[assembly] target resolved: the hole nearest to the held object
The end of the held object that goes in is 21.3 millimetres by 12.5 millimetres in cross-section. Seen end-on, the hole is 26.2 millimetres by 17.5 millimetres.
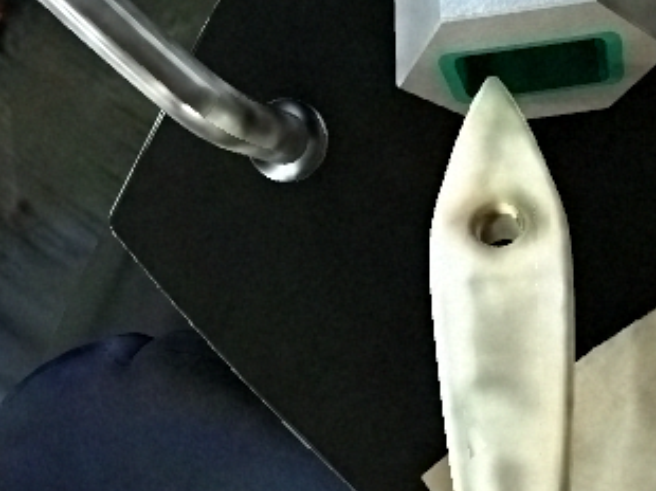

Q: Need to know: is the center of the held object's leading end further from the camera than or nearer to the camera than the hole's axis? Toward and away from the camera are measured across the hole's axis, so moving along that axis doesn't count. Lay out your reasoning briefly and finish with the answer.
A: Leading end at (495, 93), hole at (534, 70)
Gap along the axis ≈ 3.2 mm
Pushed straight in, it lands at (493, 77)
Its miss has a component of 3.7 px further from the camera
Scale that way ≈ 2.51 px/mm
Offset = 3.7 / 2.51 = 1.5 mm
So: Further
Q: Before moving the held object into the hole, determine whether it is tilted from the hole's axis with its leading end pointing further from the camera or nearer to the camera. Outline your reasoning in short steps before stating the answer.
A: If it were straight, the held object would be seen about 65° from end-on
It's seen about 53° from end-on
Its rear end leans 65 - 53 = 12° nearer to the camera, so its leading end points further from the camera
So: Further
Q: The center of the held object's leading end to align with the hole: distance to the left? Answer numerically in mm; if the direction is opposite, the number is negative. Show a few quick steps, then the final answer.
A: Leading end at (495, 93), hole at (534, 70)
Gap along the axis ≈ 3.2 mm
Pushed straight in, it lands at (493, 77)
Its miss has a component of 40.9 px to the left
Scale that way ≈ 5.72 px/mm
Offset = 40.9 / 5.72 = 7.2 mm
So: -7.2
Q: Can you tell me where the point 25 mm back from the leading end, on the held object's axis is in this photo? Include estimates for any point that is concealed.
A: (501, 218)
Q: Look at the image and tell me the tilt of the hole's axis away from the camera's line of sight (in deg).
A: 64
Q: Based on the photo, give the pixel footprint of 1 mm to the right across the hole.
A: 5.7
